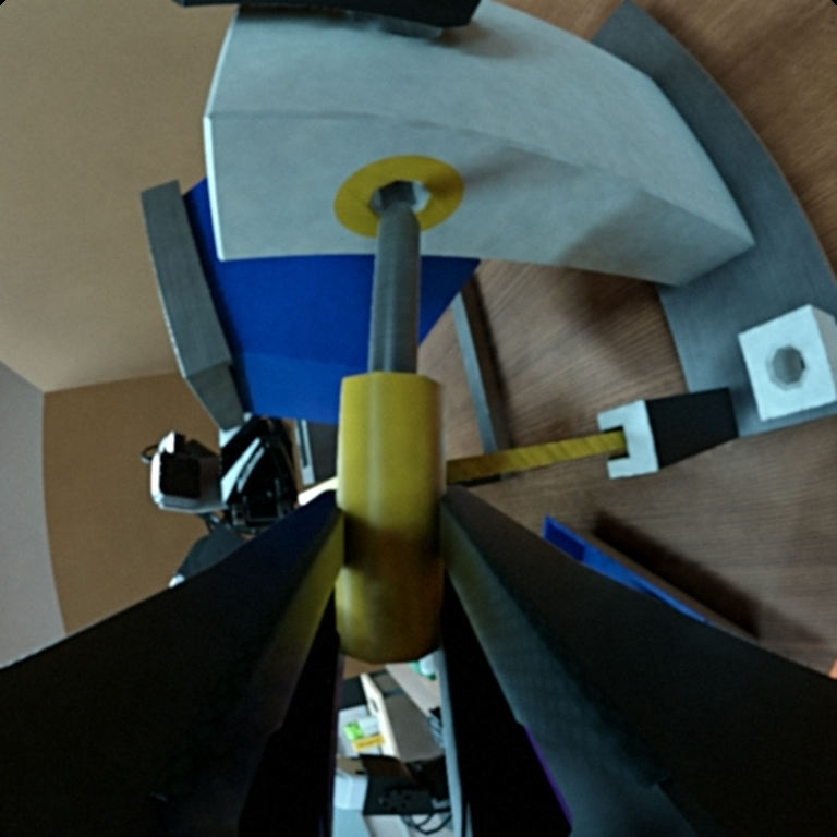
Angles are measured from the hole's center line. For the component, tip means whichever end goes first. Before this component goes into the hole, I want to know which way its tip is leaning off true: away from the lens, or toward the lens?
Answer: Away from the lens
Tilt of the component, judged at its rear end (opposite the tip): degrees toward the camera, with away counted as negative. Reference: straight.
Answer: 2.0°
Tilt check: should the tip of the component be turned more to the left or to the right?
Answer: left
